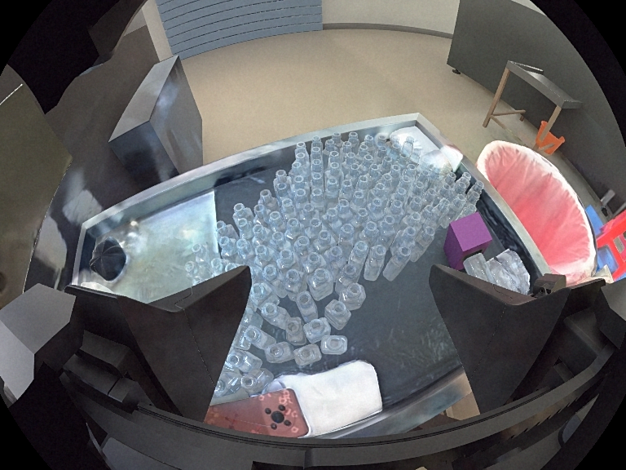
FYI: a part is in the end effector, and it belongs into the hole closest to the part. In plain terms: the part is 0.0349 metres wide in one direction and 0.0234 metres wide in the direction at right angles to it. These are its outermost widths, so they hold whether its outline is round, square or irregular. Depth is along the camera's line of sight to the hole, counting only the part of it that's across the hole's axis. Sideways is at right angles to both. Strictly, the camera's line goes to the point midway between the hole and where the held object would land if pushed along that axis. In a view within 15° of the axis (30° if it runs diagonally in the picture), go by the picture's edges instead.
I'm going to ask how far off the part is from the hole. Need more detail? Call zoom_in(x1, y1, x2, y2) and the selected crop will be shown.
zoom_in(410, 210, 510, 310)
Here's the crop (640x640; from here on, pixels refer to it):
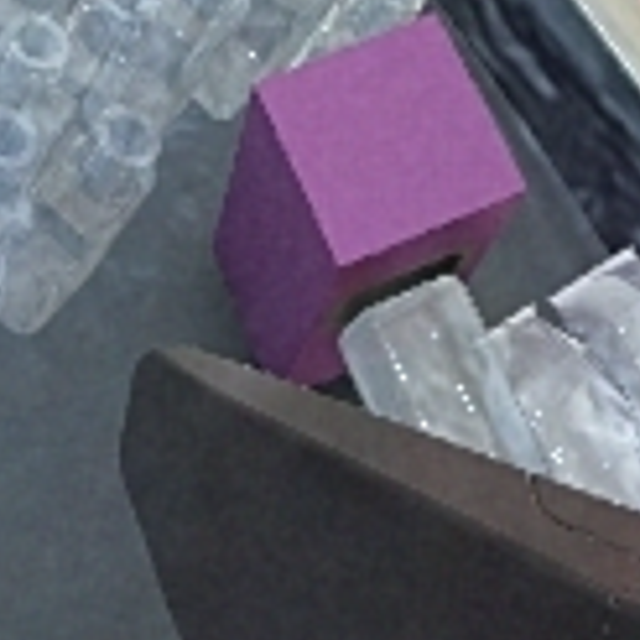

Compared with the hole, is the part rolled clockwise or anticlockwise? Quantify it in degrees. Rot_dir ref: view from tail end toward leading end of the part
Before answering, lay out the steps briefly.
Across its leading end, its midline runs from x=345, y=326 to x=443, y=284
Matched to the hole, that would run from x=341, y=332 to x=448, y=279
So it's rolled about 13° clockwise
So: Clockwise, 13 degrees

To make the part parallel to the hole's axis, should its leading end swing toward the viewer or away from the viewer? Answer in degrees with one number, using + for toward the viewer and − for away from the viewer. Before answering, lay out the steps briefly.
If it were straight, the part would be seen about 77° from end-on
It's seen about 80° from end-on
Its tail end leans 80 - 77 = 3° away from the viewer, so its leading end points toward the viewer
So: -3

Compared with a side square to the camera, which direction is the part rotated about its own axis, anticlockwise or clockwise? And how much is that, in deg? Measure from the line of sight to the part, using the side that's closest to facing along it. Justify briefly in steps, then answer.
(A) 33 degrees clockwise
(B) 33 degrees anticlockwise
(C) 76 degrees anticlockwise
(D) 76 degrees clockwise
Across its leading end, its midline runs from x=345, y=326 to x=443, y=284
Square to the camera, that would run from x=340, y=337 to x=450, y=273
So it's rolled about 33° clockwise
So: A

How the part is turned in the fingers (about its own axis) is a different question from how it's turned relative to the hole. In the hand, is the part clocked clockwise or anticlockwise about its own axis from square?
Anticlockwise
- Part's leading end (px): x=395, y=305
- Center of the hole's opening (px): x=399, y=289
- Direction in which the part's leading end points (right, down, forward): [-0.23, -0.84, 0.50]
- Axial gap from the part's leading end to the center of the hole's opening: 3.1 mm
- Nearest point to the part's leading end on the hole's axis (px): x=404, y=300
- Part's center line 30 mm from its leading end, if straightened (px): x=440, y=411
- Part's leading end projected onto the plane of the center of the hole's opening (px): x=391, y=294
